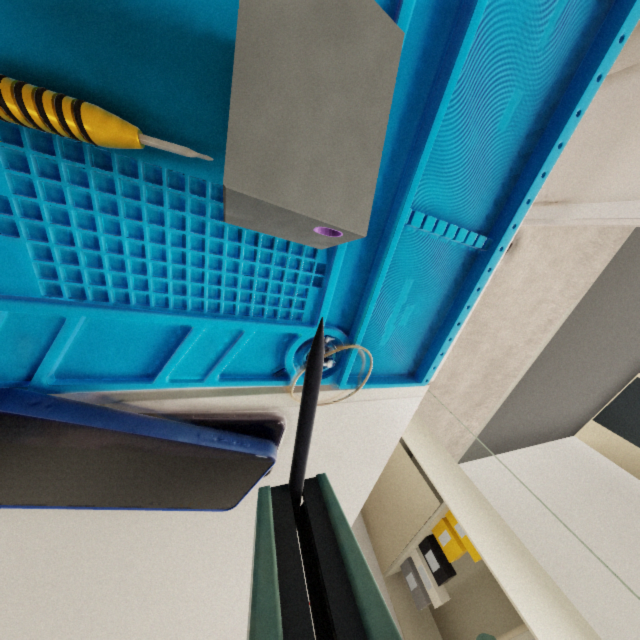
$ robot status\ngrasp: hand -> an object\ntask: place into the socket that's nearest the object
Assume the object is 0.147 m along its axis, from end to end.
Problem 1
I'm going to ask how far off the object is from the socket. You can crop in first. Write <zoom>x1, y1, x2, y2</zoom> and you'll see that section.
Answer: <zoom>220, 180, 500, 460</zoom>
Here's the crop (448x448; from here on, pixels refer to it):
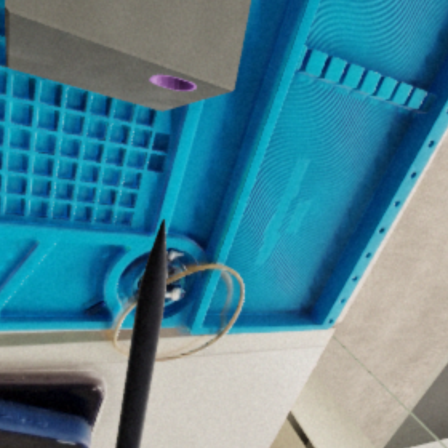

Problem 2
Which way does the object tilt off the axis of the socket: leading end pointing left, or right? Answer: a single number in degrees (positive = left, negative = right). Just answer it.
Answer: 0.7

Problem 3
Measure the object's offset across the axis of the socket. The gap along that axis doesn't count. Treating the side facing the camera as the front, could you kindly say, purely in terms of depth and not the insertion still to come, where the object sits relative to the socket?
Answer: In front of it

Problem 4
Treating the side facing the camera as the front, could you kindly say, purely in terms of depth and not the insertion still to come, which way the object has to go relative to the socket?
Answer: Toward the back

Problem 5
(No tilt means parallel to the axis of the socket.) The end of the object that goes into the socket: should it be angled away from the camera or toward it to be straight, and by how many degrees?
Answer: Away from the camera, 4.1°

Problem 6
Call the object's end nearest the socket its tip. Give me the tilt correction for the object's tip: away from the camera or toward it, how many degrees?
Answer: Away from the camera, 4.1°

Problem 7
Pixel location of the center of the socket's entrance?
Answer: [173, 83]

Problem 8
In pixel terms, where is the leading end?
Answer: [163, 219]

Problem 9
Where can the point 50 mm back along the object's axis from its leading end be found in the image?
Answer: [133, 415]

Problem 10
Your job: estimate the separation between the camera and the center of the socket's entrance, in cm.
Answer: 7.1 cm

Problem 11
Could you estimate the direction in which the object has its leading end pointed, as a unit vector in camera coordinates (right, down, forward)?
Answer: [0.15, -0.97, -0.21]

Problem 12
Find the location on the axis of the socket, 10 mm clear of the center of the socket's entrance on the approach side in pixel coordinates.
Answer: [165, 132]

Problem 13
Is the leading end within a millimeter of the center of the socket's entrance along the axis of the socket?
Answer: No

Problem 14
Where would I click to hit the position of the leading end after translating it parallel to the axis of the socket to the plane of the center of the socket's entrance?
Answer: [186, 83]

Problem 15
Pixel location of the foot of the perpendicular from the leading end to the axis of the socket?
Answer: [151, 216]

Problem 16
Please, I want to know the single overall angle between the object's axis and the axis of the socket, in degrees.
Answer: 4.2°
